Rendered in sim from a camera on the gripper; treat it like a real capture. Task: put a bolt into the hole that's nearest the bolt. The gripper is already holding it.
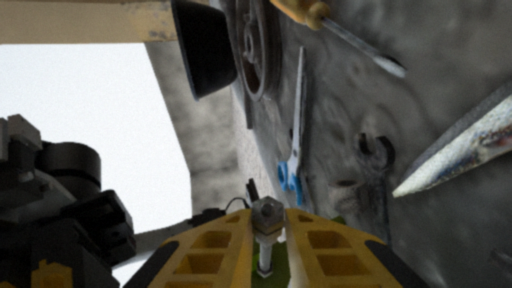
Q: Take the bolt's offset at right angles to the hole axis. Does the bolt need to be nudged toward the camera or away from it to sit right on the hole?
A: Away from it

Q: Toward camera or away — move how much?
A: 3.2 mm away from the camera.

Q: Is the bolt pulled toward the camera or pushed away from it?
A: pulled

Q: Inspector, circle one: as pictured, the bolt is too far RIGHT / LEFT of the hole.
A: Right

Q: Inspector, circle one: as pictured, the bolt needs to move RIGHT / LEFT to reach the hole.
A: Left

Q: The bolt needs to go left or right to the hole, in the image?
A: Left
